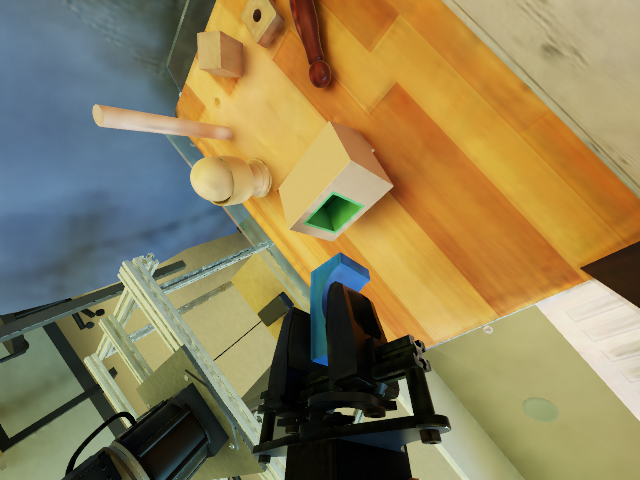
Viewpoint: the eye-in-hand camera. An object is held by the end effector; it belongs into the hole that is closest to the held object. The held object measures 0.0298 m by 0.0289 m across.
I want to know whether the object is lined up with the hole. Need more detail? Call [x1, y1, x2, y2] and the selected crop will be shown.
[240, 170, 390, 320]
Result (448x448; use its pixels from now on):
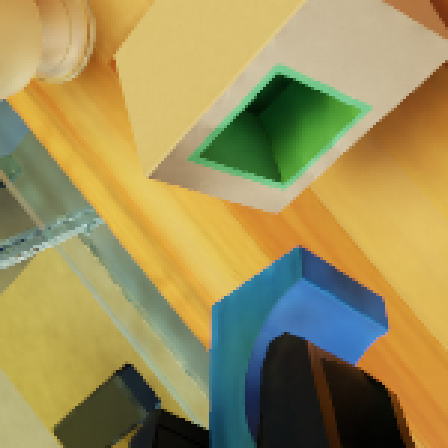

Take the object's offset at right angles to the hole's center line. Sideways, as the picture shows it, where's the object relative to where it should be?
Too far left

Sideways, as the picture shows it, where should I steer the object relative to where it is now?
Further right

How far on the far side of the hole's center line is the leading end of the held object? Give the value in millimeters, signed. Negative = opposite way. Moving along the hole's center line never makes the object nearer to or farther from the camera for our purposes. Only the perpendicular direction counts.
+15

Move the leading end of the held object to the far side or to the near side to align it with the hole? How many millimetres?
15 mm to the near side

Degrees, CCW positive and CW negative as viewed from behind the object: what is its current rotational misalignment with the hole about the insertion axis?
-4°

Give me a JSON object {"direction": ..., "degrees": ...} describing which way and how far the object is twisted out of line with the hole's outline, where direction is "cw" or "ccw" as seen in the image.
{"direction": "cw", "degrees": 4}

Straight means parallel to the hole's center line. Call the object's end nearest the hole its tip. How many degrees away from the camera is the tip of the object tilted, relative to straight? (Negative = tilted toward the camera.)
12°

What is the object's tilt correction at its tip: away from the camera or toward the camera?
The tip needs 12° toward the camera.

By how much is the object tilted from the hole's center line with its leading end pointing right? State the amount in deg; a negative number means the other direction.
+11

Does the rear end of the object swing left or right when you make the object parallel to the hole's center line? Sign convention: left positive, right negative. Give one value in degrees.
-11
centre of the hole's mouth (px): [281, 133]
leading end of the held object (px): [297, 300]
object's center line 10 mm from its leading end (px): [300, 335]
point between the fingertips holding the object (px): [263, 399]
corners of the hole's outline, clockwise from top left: [277, 71], [363, 110], [284, 184], [197, 157]
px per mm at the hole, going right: 4.1
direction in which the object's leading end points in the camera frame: [-0.01, -0.71, 0.70]
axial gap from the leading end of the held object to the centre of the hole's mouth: 37 mm
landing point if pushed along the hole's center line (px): [255, 180]
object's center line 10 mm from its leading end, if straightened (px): [310, 338]
